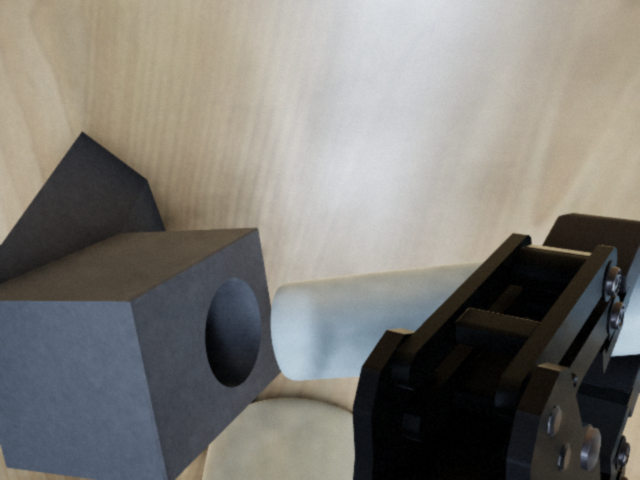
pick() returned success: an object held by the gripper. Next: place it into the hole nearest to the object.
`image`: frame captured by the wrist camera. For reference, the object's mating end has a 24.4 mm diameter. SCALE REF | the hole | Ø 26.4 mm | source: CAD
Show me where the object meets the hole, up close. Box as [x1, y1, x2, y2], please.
[120, 130, 470, 480]
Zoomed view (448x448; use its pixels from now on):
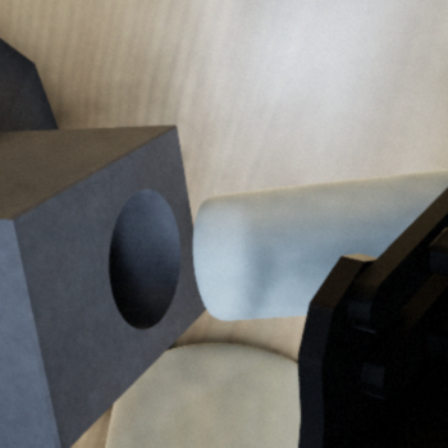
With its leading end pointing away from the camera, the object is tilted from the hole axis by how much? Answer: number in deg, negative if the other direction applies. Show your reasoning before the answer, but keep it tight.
Leading end at (212, 258)
20 mm back along its center line: (312, 248)
If it were straight, that would be at (308, 260)
The difference has a component of 4.5 px away from the camera
At about 1.88 px/mm, that's 4.5 / 1.88 = 2.4 mm
Its back end leans asin(2.4 / 20) = 7° that way, so its leading end points toward the camera
Answer: -7
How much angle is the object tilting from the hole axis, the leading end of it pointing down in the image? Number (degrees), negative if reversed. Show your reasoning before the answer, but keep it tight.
Leading end at (212, 258)
20 mm back along its center line: (312, 248)
If it were straight, that would be at (308, 260)
The difference has a component of 12.0 px up in the image
At about 5.38 px/mm, that's 12.0 / 5.38 = 2.2 mm
Its back end leans asin(2.2 / 20) = 6° that way, so its leading end points down in the image
Answer: 6
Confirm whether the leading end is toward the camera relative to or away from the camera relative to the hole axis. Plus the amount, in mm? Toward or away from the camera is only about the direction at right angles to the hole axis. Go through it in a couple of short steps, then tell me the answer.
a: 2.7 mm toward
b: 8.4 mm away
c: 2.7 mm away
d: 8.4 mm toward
Leading end at (212, 258), hole at (147, 258)
Gap along the axis ≈ 9.7 mm
Pushed straight in, it lands at (169, 257)
Its miss has a component of 21.7 px away from the camera
Scale that way ≈ 2.58 px/mm
Offset = 21.7 / 2.58 = 8.4 mm
Answer: b
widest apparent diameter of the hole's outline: 140 px
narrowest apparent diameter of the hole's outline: 71 px
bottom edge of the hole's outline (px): (144, 329)
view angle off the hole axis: 59 deg
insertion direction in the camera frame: [-0.91, 0.03, 0.41]
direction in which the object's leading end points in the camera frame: [-0.95, 0.12, 0.28]
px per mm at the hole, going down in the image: 5.3
